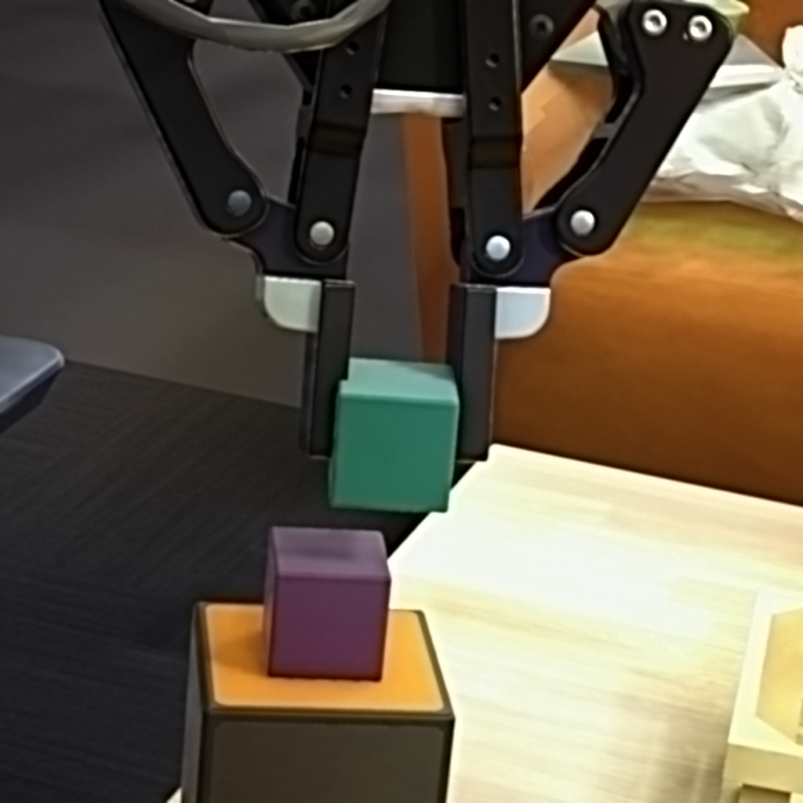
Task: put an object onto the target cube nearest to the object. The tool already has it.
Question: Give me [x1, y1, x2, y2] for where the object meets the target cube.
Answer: [100, 240, 520, 660]
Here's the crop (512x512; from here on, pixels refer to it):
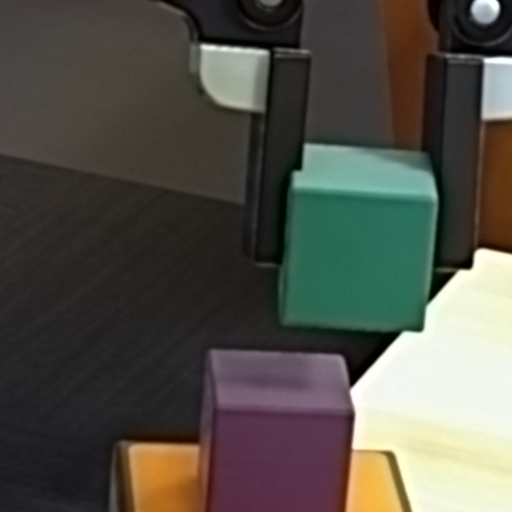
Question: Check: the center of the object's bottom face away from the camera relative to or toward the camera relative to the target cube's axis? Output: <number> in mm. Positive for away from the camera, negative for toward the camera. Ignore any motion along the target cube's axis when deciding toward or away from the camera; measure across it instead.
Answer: -1.8
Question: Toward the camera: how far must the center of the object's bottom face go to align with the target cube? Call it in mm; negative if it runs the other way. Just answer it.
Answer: -1.8
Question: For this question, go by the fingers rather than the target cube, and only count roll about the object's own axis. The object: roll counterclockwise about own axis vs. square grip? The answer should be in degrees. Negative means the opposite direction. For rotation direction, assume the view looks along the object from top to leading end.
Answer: -5.5
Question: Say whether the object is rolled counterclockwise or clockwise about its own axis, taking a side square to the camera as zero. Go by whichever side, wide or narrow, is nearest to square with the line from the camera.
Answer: counterclockwise
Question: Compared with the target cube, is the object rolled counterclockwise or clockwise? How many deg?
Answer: clockwise, 4.1°
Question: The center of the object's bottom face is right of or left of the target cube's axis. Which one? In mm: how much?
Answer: right, 11.1 mm
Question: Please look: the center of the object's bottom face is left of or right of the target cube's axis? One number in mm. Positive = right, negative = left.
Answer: 11.1
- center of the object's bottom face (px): [350, 304]
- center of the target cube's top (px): [280, 379]
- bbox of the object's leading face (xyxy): [278, 274, 425, 335]
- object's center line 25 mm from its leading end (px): [362, 170]
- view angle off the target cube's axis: 66.3°
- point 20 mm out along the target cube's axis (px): [289, 275]
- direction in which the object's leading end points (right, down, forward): [-0.08, 0.94, 0.32]
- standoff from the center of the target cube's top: 16.3 mm
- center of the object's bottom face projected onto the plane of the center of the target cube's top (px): [342, 389]
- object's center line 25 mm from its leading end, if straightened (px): [363, 171]
